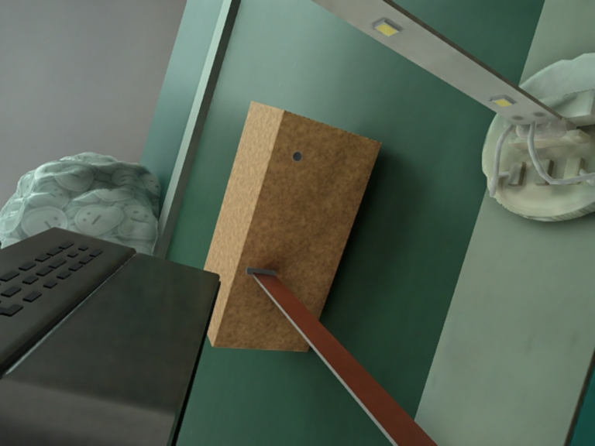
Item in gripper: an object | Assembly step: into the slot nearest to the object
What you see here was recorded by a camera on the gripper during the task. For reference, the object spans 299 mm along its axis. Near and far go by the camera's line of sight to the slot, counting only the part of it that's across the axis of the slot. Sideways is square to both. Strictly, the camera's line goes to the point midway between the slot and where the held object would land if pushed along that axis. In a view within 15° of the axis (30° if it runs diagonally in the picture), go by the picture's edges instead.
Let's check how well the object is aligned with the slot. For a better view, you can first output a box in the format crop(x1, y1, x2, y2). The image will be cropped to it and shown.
crop(220, 240, 320, 340)
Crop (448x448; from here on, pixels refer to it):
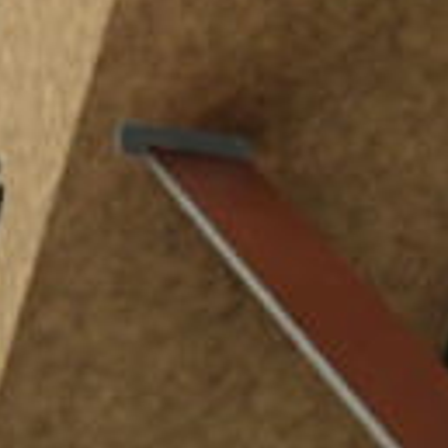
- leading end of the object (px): (193, 155)
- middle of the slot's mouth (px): (181, 149)
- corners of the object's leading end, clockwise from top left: (142, 143), (245, 157), (242, 167), (139, 154)
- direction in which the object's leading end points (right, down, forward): [-0.41, -0.29, 0.86]
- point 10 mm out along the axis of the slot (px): (220, 201)
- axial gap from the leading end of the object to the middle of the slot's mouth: 0.10 cm
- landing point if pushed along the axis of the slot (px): (189, 150)
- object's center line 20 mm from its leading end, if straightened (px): (275, 266)
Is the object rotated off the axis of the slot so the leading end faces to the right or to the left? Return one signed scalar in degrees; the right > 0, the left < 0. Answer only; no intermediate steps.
-2
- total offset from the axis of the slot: 0.07 cm
